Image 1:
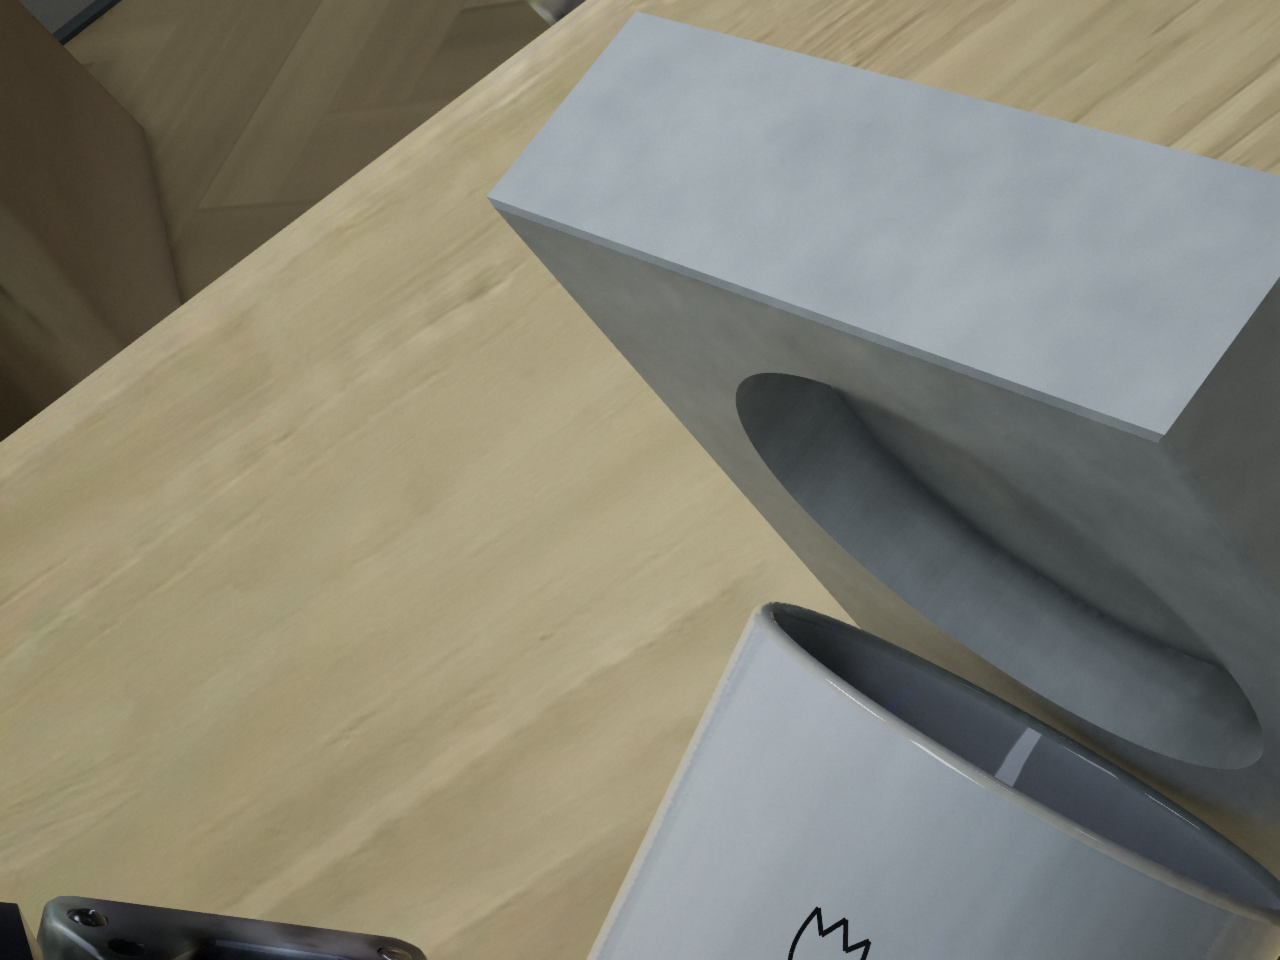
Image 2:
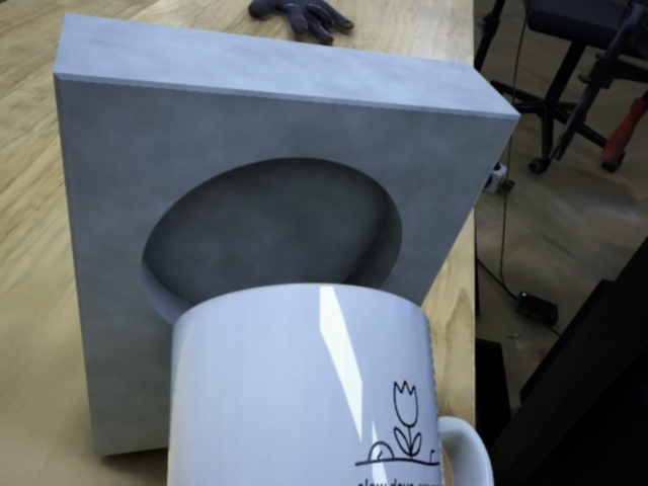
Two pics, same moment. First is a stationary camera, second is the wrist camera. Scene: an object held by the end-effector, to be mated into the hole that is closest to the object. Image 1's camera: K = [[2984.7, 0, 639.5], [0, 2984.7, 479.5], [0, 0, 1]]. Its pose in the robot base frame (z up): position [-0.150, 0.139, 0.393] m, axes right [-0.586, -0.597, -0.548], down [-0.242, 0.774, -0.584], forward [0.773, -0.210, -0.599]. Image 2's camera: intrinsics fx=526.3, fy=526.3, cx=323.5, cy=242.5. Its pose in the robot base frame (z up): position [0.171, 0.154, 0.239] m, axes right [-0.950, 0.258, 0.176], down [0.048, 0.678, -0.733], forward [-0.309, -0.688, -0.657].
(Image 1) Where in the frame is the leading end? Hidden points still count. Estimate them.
(1029, 750)
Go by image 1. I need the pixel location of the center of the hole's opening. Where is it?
(991, 575)
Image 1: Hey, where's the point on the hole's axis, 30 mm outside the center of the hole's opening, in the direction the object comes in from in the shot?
(862, 751)
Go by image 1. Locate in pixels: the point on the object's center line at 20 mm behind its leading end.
(958, 877)
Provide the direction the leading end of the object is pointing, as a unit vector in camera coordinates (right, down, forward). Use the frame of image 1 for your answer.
[0.48, -0.87, -0.10]
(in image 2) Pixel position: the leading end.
(302, 333)
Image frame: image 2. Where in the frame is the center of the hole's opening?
(279, 265)
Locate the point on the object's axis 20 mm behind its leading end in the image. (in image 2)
(304, 393)
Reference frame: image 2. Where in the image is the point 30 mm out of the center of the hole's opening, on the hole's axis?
(299, 338)
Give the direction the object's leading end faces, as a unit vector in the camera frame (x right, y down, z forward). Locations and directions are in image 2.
[-0.05, -0.87, 0.49]
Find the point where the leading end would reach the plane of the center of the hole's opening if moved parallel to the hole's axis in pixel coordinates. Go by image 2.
(293, 300)
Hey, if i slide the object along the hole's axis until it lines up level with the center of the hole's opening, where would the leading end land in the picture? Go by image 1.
(1091, 664)
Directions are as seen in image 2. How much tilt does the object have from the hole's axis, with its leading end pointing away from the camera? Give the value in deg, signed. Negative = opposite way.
-15.0
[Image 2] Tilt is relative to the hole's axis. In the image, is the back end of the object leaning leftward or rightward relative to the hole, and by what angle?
Leftward, 13.7°
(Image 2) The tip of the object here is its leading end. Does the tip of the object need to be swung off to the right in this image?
No.
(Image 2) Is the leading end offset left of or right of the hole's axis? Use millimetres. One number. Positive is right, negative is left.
1.3
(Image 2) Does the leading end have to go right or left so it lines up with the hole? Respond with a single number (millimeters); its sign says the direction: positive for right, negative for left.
-1.3
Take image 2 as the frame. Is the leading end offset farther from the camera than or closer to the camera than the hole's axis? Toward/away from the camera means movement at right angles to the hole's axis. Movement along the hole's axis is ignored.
farther
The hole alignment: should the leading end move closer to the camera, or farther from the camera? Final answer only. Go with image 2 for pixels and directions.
closer
